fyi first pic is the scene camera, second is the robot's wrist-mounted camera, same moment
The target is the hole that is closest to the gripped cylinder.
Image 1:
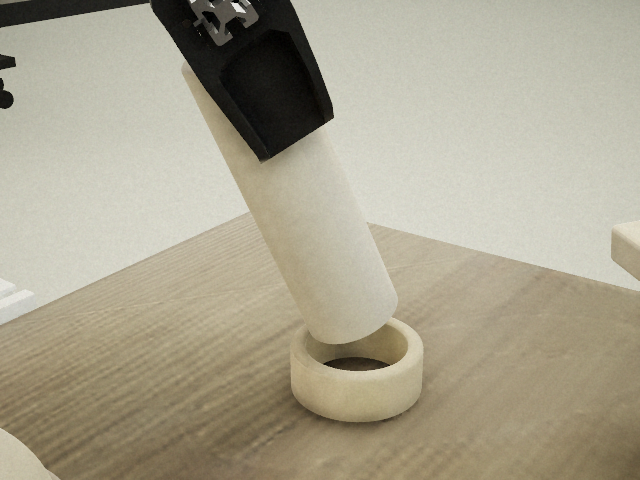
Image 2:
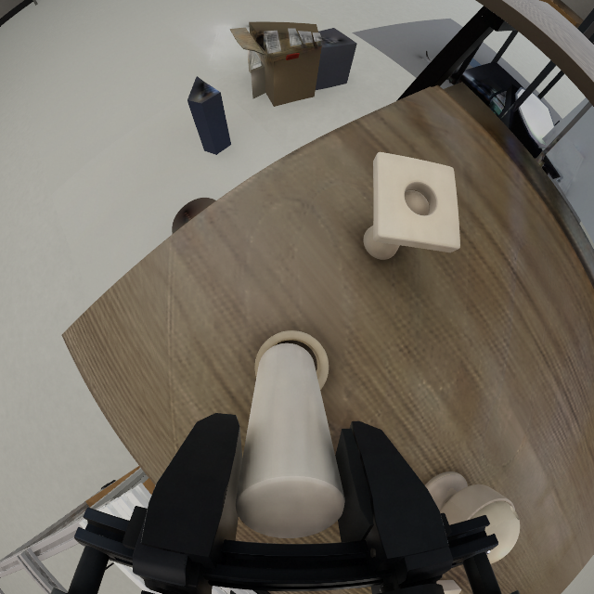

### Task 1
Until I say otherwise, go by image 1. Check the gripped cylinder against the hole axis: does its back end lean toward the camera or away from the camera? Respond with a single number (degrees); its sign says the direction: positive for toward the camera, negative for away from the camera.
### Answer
7
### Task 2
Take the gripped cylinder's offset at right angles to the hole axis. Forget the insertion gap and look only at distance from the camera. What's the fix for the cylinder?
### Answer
Move it toward the camera.
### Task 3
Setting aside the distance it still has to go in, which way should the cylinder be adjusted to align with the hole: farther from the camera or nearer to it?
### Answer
Nearer
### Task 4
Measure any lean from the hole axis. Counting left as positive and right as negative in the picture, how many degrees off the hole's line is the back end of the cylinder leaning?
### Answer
21°
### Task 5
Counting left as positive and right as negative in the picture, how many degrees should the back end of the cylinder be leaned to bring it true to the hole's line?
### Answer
-21°
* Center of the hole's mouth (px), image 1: [356, 341]
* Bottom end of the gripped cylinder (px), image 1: [352, 312]
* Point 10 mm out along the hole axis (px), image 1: [357, 313]
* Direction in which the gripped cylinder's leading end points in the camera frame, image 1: [0.36, 0.81, 0.47]
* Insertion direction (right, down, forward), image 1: [0.00, 0.92, 0.40]
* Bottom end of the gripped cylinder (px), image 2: [286, 369]
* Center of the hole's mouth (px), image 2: [292, 367]
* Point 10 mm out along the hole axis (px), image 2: [292, 368]
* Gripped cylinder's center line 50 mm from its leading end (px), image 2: [290, 425]
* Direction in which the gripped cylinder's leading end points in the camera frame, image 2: [-0.06, -0.20, 0.98]
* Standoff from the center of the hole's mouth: 8.6 mm
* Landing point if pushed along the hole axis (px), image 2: [286, 368]
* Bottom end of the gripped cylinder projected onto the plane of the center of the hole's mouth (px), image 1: [352, 336]
